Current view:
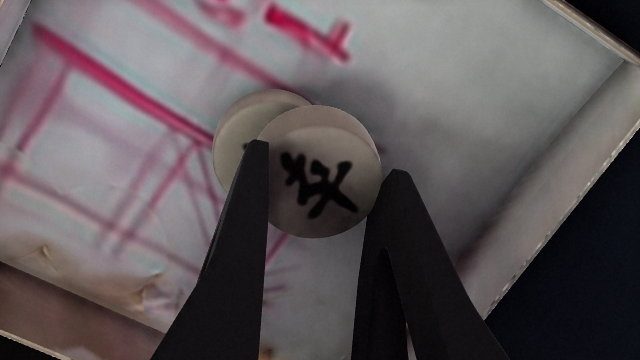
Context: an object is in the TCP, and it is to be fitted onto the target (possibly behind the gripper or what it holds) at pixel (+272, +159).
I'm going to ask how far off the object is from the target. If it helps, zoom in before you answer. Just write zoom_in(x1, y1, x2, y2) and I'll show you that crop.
zoom_in(130, 0, 440, 310)
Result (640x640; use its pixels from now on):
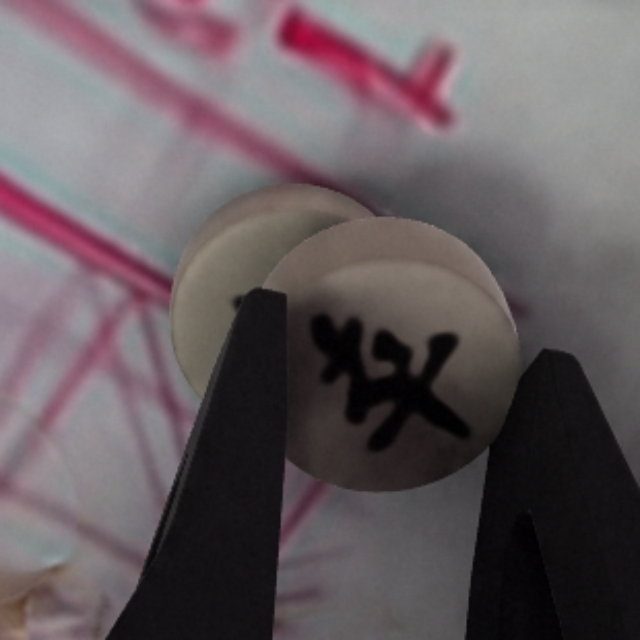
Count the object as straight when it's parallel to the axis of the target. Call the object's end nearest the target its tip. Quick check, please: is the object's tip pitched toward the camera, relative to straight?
Yes
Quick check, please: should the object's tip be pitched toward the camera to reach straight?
No
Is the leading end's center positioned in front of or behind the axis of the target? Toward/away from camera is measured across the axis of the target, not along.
in front
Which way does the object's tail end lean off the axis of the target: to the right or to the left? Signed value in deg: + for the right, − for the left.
0
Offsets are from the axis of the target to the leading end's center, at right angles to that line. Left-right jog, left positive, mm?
8 mm
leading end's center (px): (377, 331)
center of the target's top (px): (295, 329)
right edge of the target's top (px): (418, 311)
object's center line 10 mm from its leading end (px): (388, 381)
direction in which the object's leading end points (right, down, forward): [-0.11, -0.50, 0.86]
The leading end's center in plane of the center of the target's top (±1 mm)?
no
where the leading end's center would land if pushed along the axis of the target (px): (373, 311)
